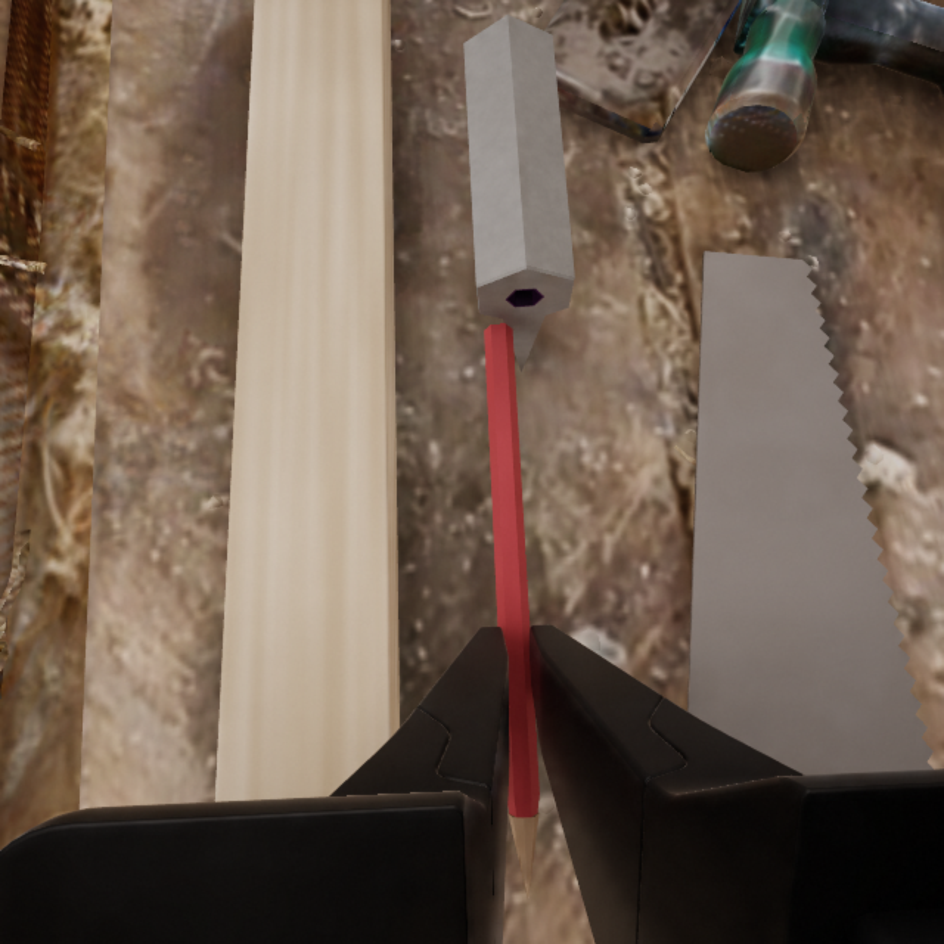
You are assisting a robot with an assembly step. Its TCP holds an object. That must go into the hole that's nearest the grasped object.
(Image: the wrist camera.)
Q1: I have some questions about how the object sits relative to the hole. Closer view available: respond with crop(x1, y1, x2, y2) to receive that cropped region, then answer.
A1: crop(410, 270, 610, 470)
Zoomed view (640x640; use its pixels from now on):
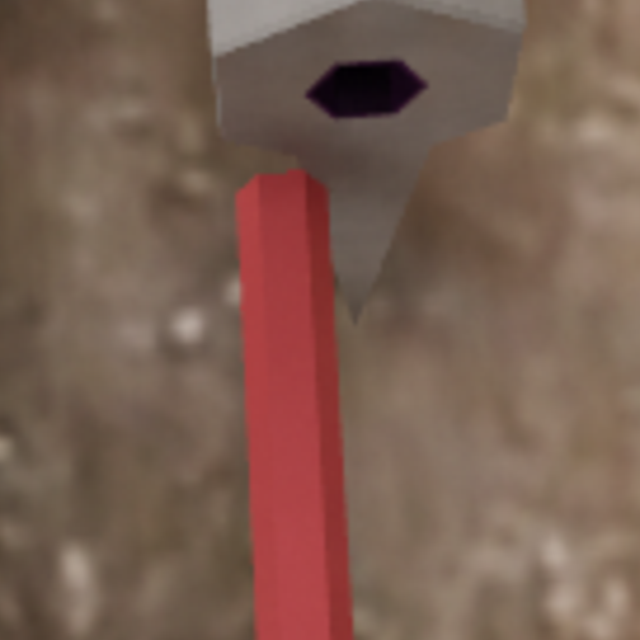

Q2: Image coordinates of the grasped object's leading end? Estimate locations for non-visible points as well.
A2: (281, 190)

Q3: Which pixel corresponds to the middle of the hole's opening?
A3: (366, 90)

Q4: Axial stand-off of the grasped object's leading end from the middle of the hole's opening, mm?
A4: 2.5 mm

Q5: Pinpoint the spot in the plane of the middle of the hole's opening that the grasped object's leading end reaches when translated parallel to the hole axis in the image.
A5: (279, 155)

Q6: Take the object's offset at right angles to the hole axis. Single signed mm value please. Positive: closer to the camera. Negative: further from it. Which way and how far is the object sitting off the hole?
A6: -7.6

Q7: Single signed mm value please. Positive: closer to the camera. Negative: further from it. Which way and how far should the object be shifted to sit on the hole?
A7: 7.6

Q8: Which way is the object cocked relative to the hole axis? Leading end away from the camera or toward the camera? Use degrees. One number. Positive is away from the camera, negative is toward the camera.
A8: 1

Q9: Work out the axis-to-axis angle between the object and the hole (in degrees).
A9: 1
